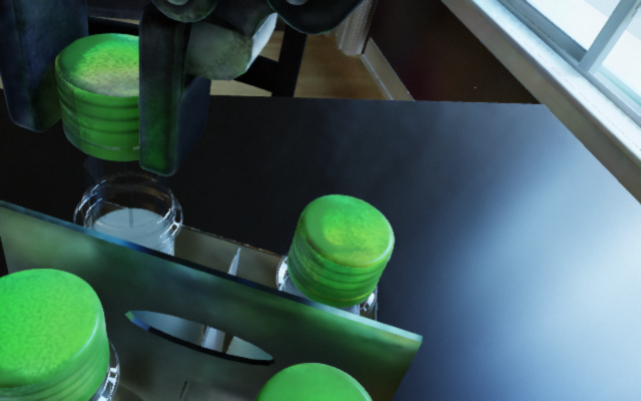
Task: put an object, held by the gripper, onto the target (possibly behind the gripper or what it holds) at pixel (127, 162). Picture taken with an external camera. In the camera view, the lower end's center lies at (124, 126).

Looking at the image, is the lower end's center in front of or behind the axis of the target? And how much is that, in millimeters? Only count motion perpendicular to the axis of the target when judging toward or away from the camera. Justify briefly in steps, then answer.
Lower end at (124, 126), target at (127, 162)
Gap along the axis ≈ 13.3 mm
Pushed straight on, it lands at (126, 167)
Its miss has a component of 5.1 px toward the viewer
Scale that way ≈ 2.59 px/mm
Offset = 5.1 / 2.59 = 2.0 mm
So: in front, 2.0 mm
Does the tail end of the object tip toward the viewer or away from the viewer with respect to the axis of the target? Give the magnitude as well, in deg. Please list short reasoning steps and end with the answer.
If it were straight, the object would be seen about 52° from end-on
It's seen about 52° from end-on
Its tail end leans 52 - 52 = 0°
So: 0 degrees
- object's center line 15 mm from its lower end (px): (120, 71)
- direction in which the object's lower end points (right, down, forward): [-0.21, 0.70, 0.68]
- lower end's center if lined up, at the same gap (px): (125, 121)
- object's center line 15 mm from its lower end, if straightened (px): (121, 71)
